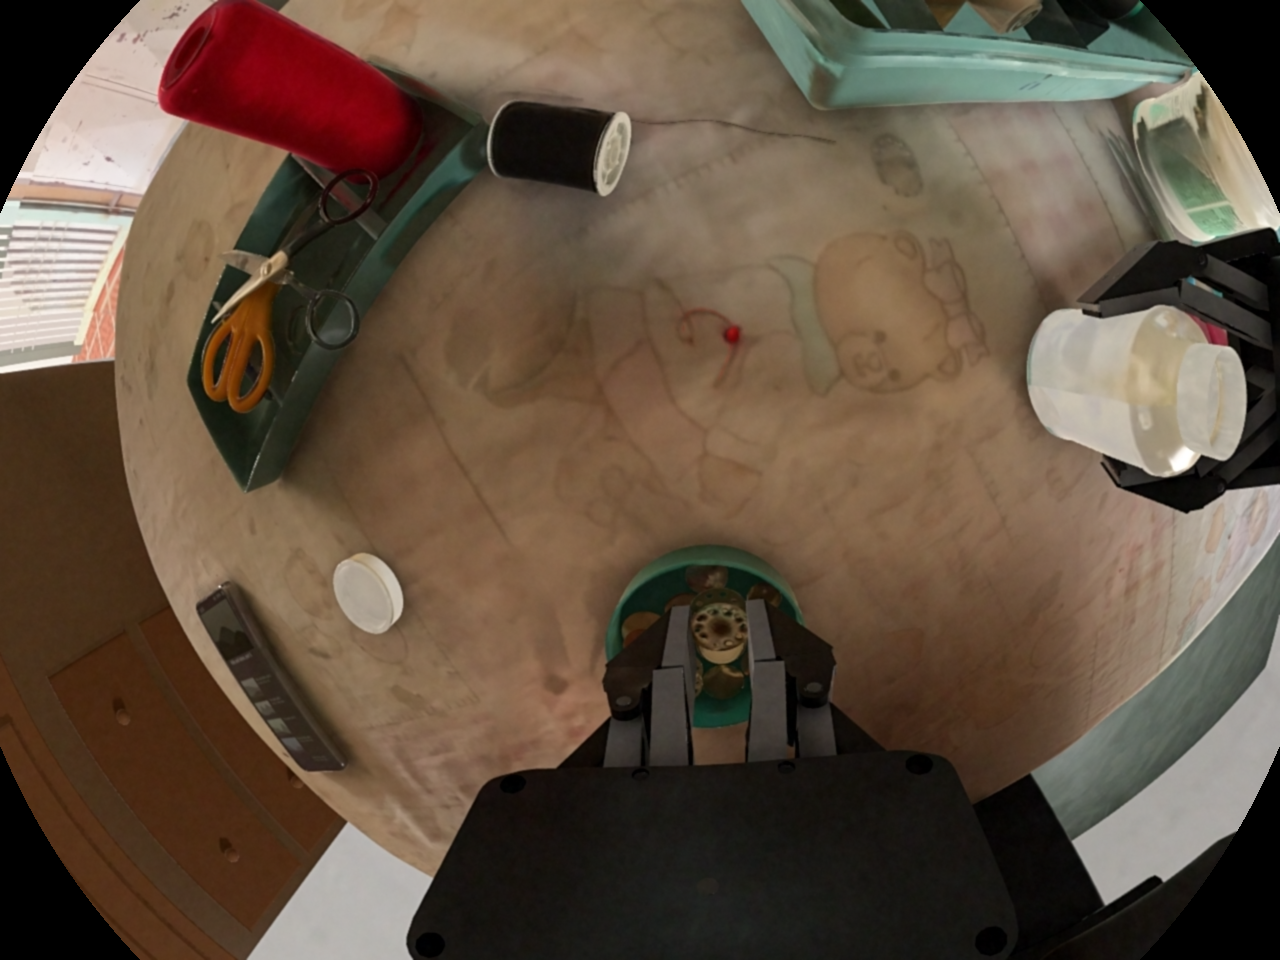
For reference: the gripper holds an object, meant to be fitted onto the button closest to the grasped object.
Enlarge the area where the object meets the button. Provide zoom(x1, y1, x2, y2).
zoom(670, 520, 790, 640)
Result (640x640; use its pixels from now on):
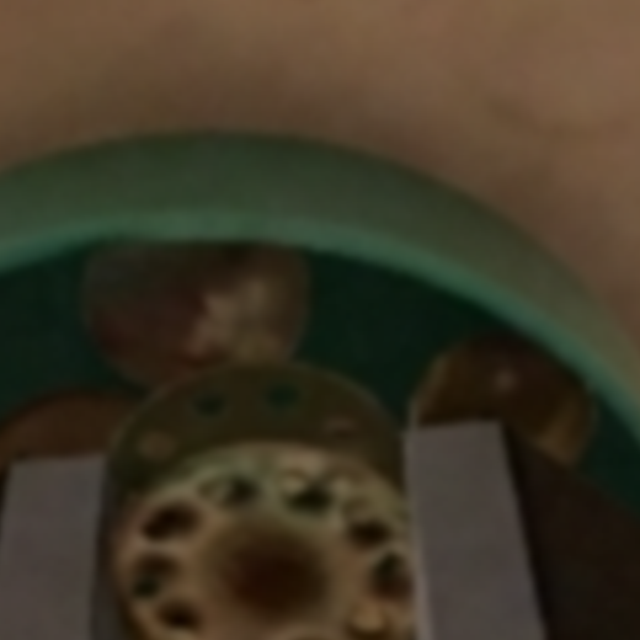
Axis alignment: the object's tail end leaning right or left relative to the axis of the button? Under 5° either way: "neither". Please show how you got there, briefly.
Leading end at (258, 485)
10 mm back along its center line: (260, 573)
If it were straight, that would be at (259, 561)
The difference has a component of 1.0 px right
At about 15.75 px/mm, that's 1.0 / 15.75 = 0.1 mm
Its tail end leans asin(0.1 / 10) = 1° that way, so its leading end points left
=> neither
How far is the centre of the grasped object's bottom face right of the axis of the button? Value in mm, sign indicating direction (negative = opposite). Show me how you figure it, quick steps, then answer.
Leading end at (258, 485), button at (195, 303)
Gap along the axis ≈ 29.9 mm
Pushed straight on, it lands at (253, 296)
Its miss has a component of 57.2 px right
Scale that way ≈ 12.87 px/mm
Offset = 57.2 / 12.87 = 4.4 mm
=> 4.4
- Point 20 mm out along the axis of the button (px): (193, 423)
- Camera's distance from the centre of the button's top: 20.0 cm
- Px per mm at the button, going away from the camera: 11.6
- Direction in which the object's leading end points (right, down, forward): [0.12, -0.33, 0.94]
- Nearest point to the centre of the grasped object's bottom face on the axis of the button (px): (191, 492)
